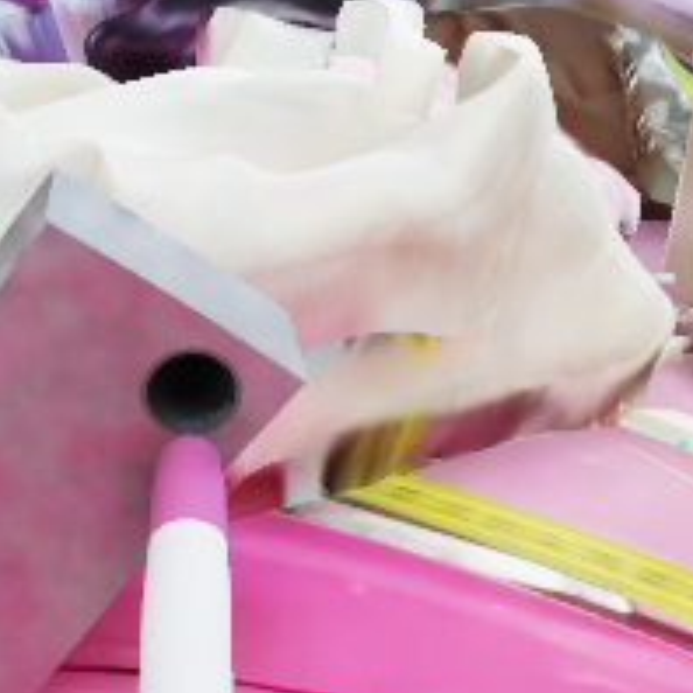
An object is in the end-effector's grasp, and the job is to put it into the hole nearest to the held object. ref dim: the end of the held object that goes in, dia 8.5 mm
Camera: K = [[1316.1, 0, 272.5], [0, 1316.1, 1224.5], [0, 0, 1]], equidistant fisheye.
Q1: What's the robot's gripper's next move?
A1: Swing the object's tail end 5° right and 14° to the near side, pivoting on its leading end. Move the object 0.9 mm right and 7.1 mm to the near side. Then guide it straight in.
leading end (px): (189, 447)
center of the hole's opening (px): (191, 392)
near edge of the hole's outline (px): (187, 353)
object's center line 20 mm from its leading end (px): (187, 565)
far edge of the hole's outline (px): (195, 430)
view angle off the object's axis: 41°
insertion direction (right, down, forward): [-0.09, -0.87, 0.48]
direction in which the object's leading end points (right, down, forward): [-0.02, -0.96, 0.26]
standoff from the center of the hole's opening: 0.6 mm
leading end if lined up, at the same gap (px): (191, 394)
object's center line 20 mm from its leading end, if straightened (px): (198, 531)
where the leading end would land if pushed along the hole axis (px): (189, 445)
